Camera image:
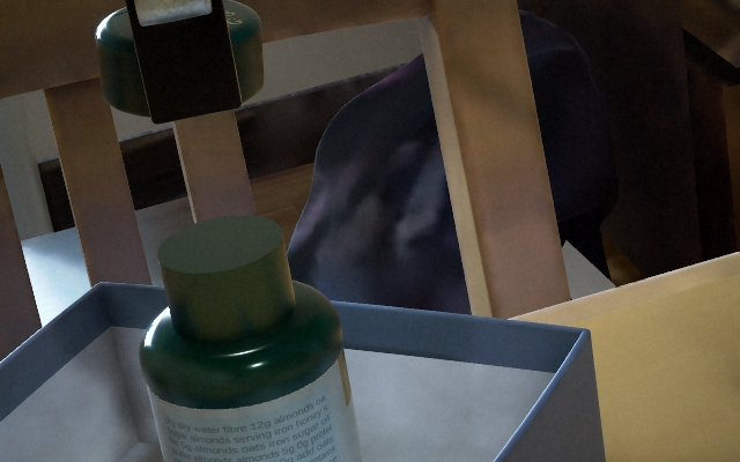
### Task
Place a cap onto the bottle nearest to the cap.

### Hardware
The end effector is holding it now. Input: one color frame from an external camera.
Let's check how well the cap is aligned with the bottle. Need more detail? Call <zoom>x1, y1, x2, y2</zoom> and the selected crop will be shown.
<zoom>60, 10, 420, 370</zoom>
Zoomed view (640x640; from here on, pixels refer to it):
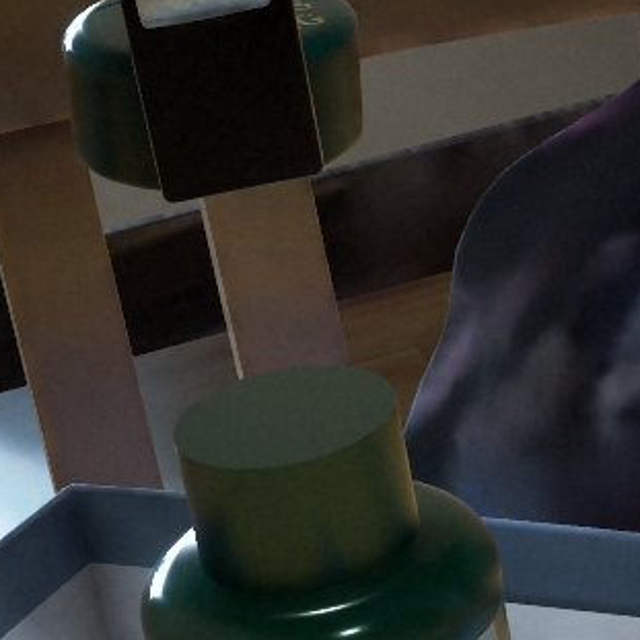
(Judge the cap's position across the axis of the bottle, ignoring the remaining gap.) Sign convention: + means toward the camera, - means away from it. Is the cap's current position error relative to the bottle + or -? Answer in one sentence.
The error is -.
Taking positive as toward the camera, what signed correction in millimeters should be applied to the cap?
+17.1 mm
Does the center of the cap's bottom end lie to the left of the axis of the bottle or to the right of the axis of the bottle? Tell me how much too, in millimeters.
Left, 1.1 mm
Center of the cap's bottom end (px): (219, 140)
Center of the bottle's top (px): (284, 415)
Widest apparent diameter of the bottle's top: 227 px
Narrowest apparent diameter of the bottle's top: 96 px
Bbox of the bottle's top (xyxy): [172, 364, 395, 468]
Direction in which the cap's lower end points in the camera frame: [0.05, 0.91, 0.42]
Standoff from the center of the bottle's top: 34.7 mm
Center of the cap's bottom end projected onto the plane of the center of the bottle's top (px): (266, 366)
